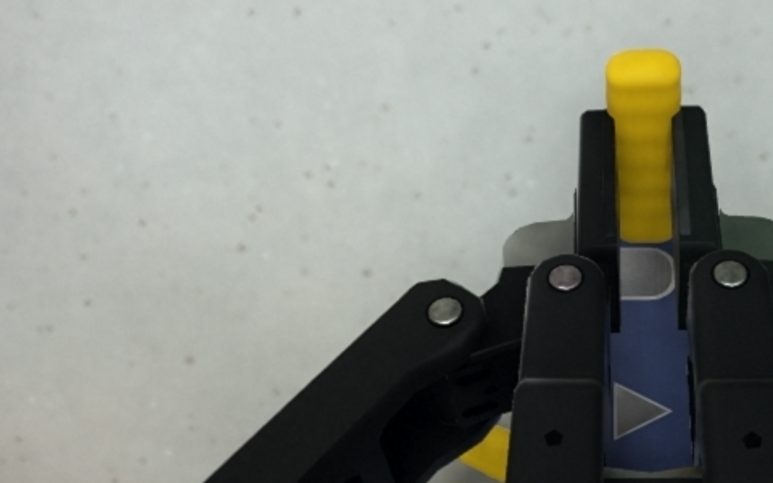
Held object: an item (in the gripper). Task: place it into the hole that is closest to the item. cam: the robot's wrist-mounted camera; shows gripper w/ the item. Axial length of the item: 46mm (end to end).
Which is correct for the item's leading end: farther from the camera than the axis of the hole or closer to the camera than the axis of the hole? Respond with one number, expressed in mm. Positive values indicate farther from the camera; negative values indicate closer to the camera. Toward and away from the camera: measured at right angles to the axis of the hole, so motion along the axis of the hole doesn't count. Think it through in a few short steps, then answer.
Leading end at (645, 232), hole at (631, 272)
Gap along the axis ≈ 10.1 mm
Pushed straight in, it lands at (645, 265)
Its miss has a component of 7.9 px farther from the camera
Scale that way ≈ 3.59 px/mm
Offset = 7.9 / 3.59 = 2.2 mm
So: 2.2
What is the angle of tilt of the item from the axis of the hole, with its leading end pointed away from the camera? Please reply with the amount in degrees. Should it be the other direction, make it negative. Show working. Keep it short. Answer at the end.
If it were straight, the item would be seen about 43° from end-on
It's seen about 43° from end-on
Its tail end leans 43 - 43 = 0°
So: 0
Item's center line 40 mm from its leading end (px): (643, 81)
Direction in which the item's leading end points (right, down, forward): [0.07, 0.76, 0.65]
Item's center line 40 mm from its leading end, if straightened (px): (646, 81)
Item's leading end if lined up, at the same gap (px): (631, 240)
